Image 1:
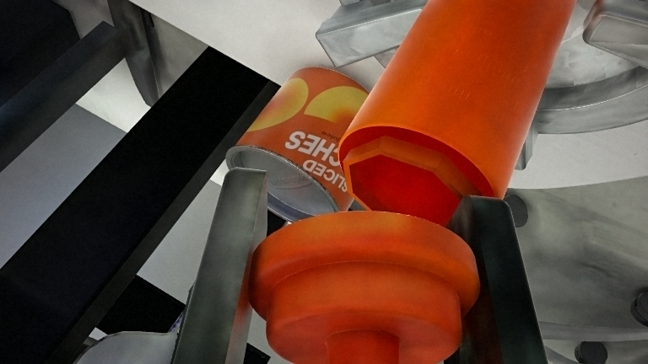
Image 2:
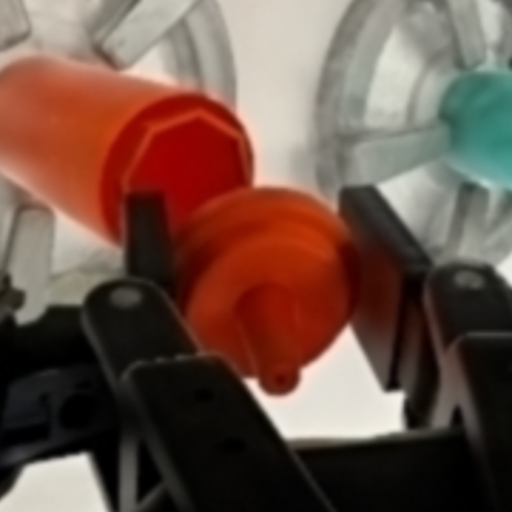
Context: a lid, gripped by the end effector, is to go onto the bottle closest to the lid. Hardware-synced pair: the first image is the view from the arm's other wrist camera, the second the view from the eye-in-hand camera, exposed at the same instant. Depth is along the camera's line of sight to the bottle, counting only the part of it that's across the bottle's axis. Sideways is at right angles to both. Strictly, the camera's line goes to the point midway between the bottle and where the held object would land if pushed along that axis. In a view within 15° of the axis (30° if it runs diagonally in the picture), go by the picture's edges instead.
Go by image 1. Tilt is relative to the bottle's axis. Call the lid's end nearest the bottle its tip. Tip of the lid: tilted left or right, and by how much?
Left by 24.7°
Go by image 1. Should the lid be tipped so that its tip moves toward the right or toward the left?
Its tip should move toward the right.
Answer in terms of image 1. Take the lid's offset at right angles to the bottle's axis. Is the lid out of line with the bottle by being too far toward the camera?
Yes
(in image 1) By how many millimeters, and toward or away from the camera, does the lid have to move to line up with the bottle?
11.9 mm away from the camera.
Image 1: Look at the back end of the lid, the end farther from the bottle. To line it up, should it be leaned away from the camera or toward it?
Away
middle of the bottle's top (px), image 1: (404,199)
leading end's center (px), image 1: (361,271)
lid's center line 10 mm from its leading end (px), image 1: (361,333)
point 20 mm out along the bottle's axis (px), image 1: (361,282)
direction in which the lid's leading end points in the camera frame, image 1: [0.05, -0.78, 0.62]
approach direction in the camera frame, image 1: [0.48, -0.75, 0.45]
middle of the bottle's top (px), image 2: (190,185)
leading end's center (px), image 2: (257,276)
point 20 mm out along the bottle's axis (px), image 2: (248,208)
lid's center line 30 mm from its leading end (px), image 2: (286,373)
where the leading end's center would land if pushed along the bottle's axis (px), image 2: (193,244)
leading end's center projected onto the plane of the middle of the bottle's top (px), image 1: (415,168)
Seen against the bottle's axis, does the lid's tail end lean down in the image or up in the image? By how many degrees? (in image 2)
down, 20.2°
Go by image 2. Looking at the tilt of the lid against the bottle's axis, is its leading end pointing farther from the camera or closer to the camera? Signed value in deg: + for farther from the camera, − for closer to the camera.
17.9
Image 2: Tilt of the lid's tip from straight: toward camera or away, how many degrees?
Away, 17.9°
